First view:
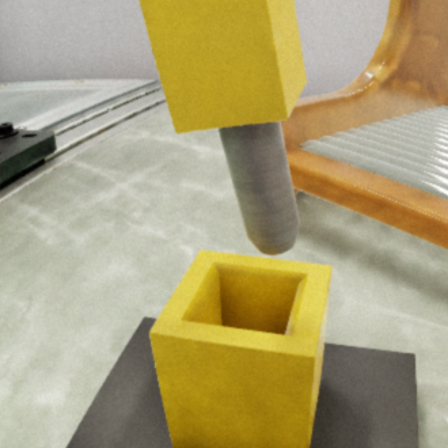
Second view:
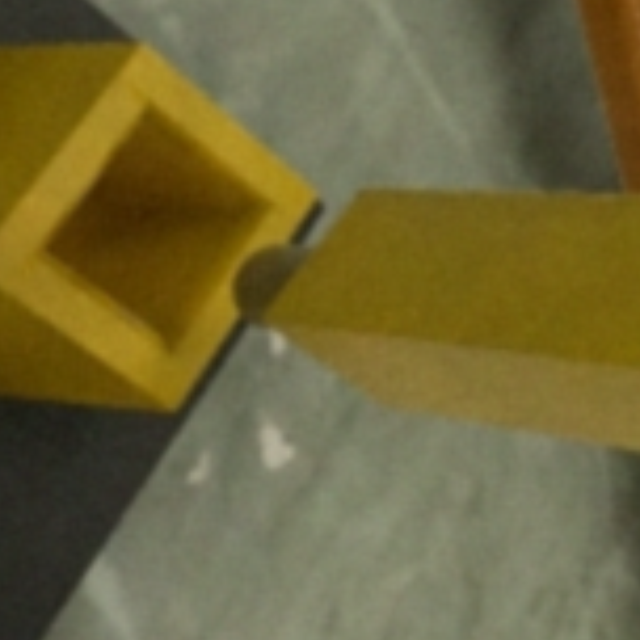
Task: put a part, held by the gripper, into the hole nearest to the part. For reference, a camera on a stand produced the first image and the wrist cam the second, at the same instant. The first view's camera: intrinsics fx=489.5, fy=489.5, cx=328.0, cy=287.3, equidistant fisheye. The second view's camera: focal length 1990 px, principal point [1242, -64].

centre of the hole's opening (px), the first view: [248, 295]
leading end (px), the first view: [277, 244]
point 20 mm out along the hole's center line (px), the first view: [248, 184]
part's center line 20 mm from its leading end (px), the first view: [248, 120]
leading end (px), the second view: [262, 285]
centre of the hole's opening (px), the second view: [160, 227]
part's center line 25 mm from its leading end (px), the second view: [388, 298]
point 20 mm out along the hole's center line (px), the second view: [300, 232]
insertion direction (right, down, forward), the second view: [-0.90, 0.04, 0.44]
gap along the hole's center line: 12 mm
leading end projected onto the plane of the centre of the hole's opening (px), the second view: [180, 281]
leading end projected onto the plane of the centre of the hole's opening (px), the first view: [275, 308]
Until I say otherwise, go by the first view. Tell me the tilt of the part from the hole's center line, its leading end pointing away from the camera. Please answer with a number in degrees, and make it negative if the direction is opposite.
6
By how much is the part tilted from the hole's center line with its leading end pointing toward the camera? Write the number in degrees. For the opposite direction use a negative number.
-6
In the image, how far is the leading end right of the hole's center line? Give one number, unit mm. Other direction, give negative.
4
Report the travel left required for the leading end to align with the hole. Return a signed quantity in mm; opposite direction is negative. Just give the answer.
4
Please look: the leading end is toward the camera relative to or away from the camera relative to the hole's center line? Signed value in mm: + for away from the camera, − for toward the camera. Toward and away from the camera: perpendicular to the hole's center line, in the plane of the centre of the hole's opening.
-4
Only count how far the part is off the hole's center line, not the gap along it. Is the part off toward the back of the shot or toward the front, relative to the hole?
Toward the front
